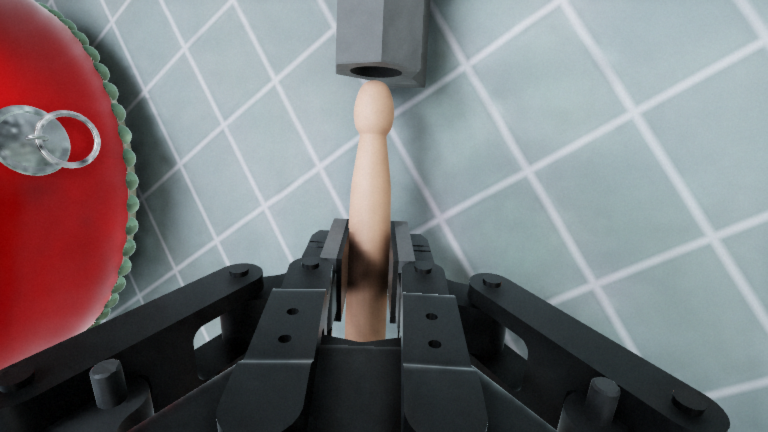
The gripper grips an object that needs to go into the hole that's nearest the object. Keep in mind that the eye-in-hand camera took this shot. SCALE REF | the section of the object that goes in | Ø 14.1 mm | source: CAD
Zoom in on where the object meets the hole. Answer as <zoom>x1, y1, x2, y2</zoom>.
<zoom>250, 30, 470, 250</zoom>
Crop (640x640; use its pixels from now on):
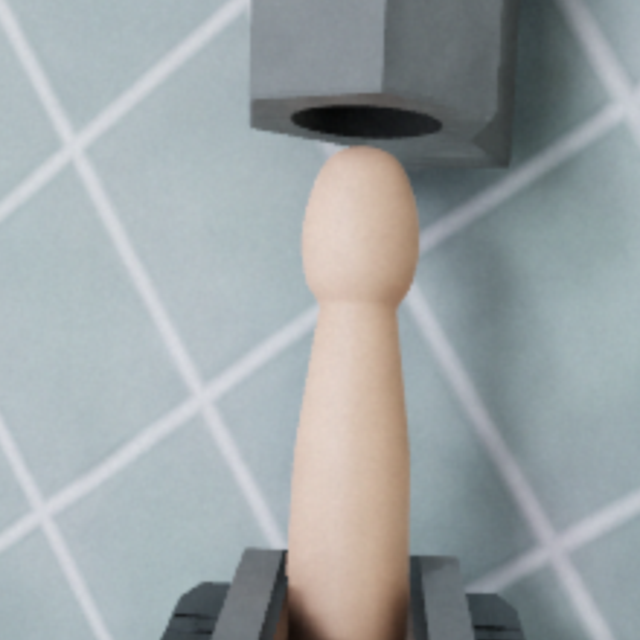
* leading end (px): x=364, y=148
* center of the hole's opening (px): x=366, y=123
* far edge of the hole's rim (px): x=366, y=138
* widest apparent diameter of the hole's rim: 153 px
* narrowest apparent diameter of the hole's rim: 33 px
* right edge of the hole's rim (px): x=443, y=126
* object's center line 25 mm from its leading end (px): x=356, y=364
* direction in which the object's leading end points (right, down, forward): [0.04, -0.99, -0.14]
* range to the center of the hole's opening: 15.1 cm
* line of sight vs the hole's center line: 78 degrees
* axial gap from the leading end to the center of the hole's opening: 3.5 mm
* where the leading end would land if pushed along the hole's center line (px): x=365, y=117
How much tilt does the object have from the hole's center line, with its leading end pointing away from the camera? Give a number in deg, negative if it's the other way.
0
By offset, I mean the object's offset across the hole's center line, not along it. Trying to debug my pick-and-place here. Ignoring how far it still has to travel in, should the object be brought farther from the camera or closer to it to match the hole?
Farther
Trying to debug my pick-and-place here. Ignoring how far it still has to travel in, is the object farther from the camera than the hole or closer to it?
Closer
